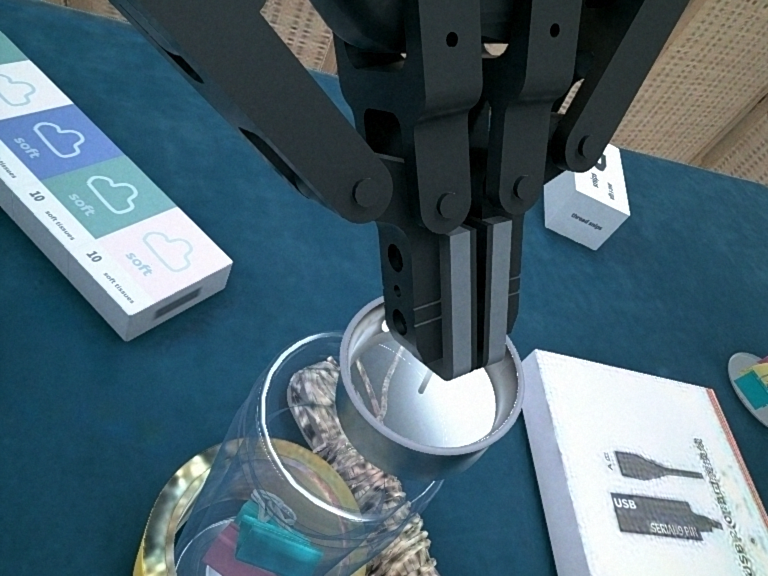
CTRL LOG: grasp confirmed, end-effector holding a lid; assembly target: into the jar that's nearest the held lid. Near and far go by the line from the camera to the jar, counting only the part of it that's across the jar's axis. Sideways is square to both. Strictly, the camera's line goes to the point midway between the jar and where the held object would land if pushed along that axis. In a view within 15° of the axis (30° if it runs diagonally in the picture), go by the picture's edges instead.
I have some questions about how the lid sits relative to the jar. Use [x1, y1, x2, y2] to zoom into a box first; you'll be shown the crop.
[220, 176, 620, 576]
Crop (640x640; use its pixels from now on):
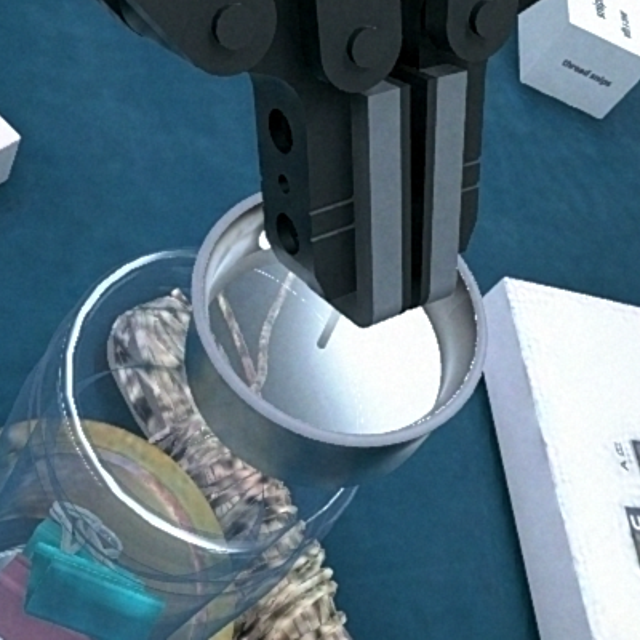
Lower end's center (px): (312, 362)
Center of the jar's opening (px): (224, 384)
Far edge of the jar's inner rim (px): (298, 299)
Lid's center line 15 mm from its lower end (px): (332, 320)
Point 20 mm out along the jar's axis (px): (265, 331)
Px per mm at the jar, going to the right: 5.5
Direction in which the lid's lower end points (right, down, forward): [-0.19, 0.63, 0.76]
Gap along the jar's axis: 7.9 mm
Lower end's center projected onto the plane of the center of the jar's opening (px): (295, 382)
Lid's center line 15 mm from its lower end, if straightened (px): (348, 322)

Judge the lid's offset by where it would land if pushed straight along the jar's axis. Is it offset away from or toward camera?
Away

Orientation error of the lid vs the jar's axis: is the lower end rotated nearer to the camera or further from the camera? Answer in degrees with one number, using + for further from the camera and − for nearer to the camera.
+7

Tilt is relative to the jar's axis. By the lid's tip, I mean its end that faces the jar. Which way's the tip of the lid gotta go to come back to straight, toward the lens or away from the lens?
Toward

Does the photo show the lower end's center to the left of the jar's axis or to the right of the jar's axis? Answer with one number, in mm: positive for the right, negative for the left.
+9.8

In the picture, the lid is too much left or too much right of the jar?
Too much right
